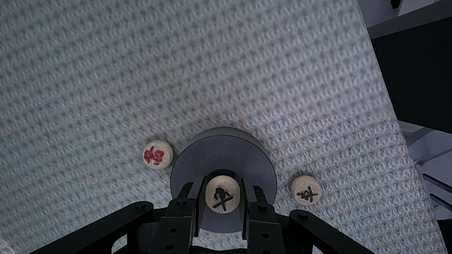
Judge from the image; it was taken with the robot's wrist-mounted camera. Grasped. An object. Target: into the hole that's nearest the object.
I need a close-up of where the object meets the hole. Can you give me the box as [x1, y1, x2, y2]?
[170, 130, 270, 230]
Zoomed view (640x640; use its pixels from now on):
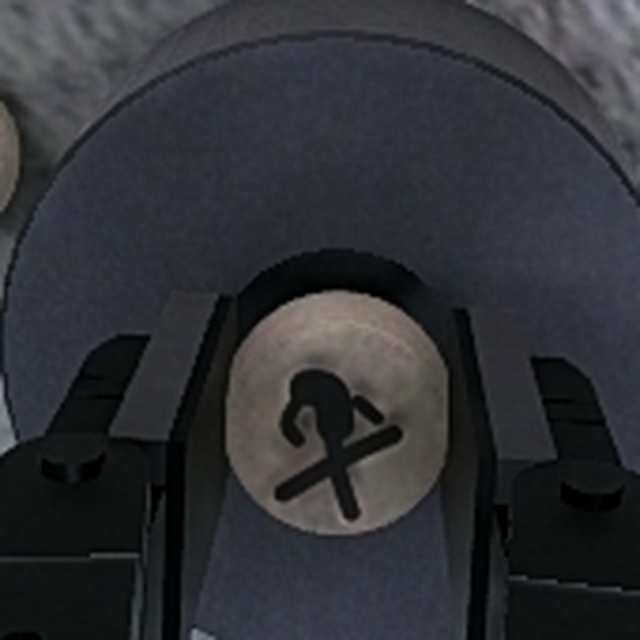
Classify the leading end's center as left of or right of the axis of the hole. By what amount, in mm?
right, 0.3 mm
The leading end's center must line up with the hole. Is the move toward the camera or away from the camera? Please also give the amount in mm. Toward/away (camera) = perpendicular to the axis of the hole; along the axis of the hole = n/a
away, 3.2 mm
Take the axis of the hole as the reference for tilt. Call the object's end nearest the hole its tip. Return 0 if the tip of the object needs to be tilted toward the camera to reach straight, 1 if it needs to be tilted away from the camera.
0
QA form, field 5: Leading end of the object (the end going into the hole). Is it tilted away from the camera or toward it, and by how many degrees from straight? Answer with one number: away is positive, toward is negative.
4°
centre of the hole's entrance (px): [339, 365]
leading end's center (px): [339, 389]
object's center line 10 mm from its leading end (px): [336, 430]
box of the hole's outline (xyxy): [215, 249, 463, 477]
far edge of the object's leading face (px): [329, 489]
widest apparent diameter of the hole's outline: 248 px
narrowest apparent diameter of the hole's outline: 226 px
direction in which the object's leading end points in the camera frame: [0.02, -0.14, 0.99]
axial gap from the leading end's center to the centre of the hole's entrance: 11.5 mm
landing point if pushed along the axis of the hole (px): [344, 341]
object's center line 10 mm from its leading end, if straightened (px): [334, 436]
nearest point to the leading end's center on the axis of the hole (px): [334, 414]
